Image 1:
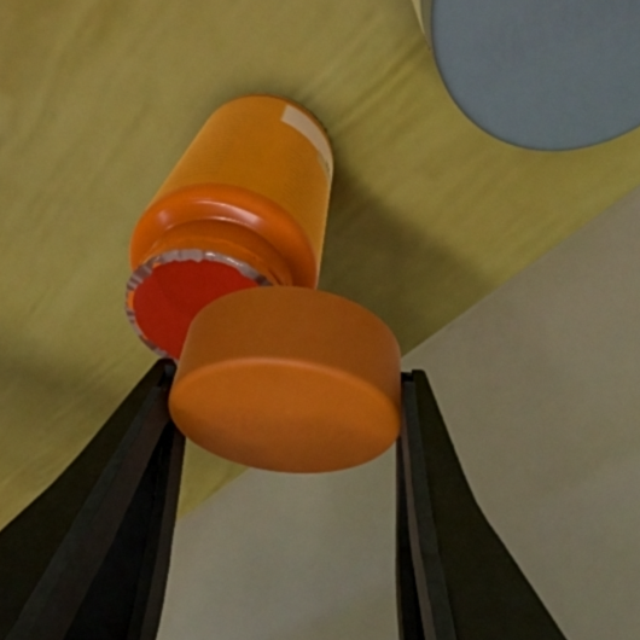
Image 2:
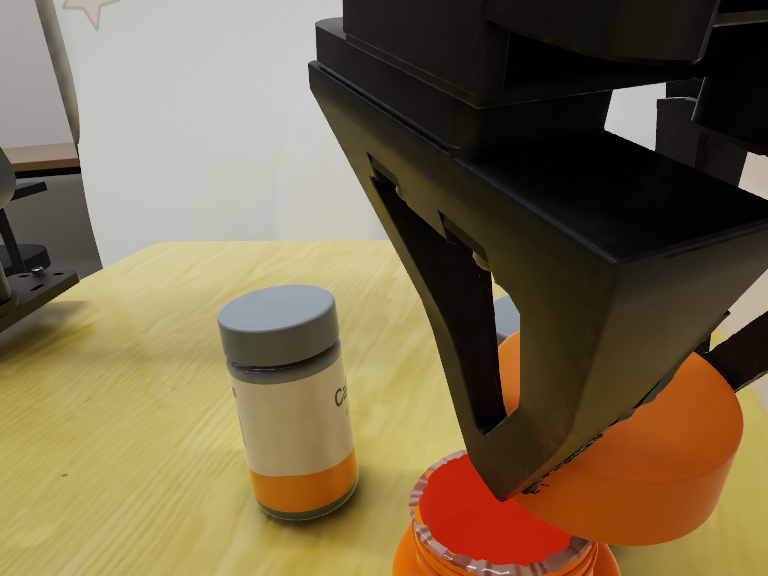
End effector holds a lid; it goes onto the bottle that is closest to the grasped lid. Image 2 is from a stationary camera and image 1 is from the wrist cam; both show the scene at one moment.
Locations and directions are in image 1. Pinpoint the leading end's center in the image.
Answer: (294, 355)
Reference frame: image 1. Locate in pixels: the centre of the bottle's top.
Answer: (206, 319)
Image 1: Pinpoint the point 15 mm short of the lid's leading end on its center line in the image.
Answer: (286, 412)
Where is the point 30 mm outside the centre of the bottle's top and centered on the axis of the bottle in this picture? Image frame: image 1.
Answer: (168, 416)
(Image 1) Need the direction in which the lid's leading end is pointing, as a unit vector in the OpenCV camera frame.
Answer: [0.06, -0.73, 0.68]
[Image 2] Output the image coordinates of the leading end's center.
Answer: (594, 446)
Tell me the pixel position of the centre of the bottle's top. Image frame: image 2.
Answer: (500, 500)
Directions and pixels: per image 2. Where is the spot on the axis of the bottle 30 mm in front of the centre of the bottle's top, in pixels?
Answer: (497, 380)
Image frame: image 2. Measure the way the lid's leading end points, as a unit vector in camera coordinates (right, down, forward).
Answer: [0.02, 0.86, 0.52]
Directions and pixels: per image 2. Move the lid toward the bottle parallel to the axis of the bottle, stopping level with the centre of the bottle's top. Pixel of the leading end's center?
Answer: (593, 474)
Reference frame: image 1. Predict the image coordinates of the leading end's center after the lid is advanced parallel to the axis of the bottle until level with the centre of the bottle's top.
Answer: (297, 334)
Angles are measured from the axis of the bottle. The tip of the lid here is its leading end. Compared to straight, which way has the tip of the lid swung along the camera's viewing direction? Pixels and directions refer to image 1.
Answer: Toward the camera
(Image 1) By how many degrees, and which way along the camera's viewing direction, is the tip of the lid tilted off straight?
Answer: 10° toward the camera
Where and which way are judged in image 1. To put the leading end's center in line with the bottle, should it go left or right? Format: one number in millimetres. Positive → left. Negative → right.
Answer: 22.7
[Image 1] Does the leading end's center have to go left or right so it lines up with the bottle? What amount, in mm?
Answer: Left, 22.7 mm
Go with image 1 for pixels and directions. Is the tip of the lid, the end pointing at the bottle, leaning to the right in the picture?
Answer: No
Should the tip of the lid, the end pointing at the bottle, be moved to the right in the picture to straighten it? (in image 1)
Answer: Yes
